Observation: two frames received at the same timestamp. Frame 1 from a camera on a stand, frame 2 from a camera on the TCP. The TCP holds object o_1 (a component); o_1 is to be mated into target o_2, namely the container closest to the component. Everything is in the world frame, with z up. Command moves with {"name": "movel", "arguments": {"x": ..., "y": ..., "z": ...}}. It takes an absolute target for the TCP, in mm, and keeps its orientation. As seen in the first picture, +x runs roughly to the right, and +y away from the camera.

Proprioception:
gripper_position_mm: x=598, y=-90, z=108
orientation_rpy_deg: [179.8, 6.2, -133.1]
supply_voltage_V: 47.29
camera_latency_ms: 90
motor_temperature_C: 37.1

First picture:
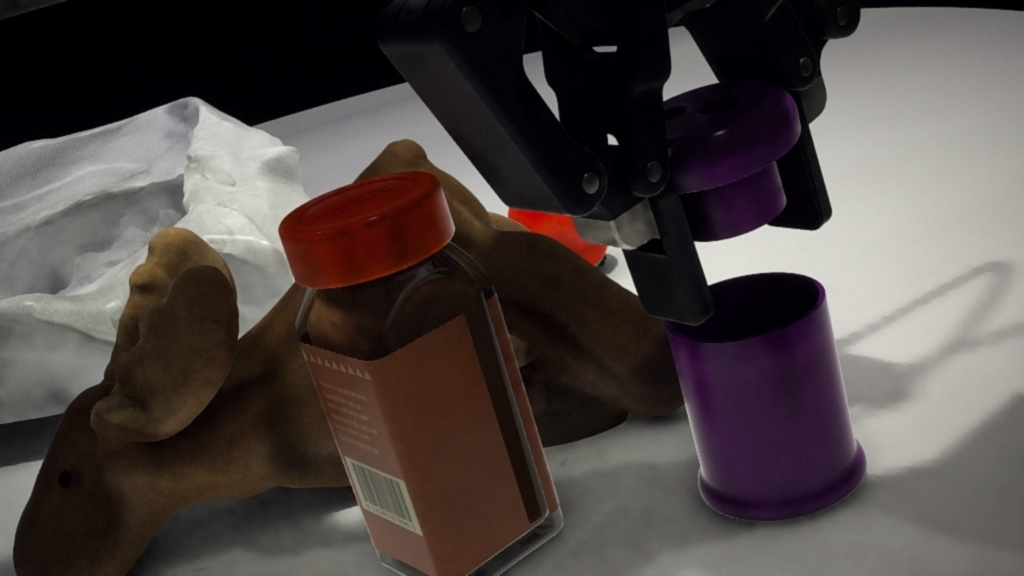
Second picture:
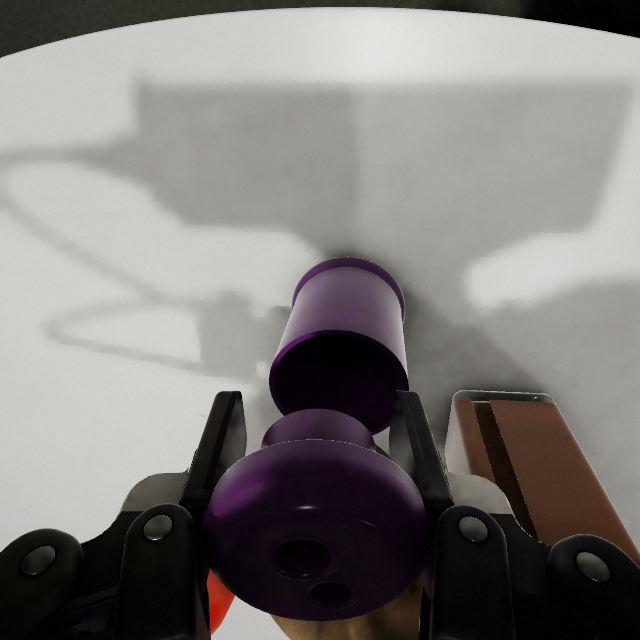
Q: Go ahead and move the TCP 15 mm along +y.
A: {"name": "movel", "arguments": {"x": 598, "y": -75, "z": 108}}
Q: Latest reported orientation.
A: [179.8, 6.2, -133.1]
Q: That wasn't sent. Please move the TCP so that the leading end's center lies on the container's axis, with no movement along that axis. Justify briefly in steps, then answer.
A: Now at x=598, y=-90, z=108
Move by x=-2, y=-2, z=0
x: 598 - 2 = 596
y: -90 - 2 = -92
z: 108 + 0 = 108
Answer: {"name": "movel", "arguments": {"x": 596, "y": -92, "z": 108}}
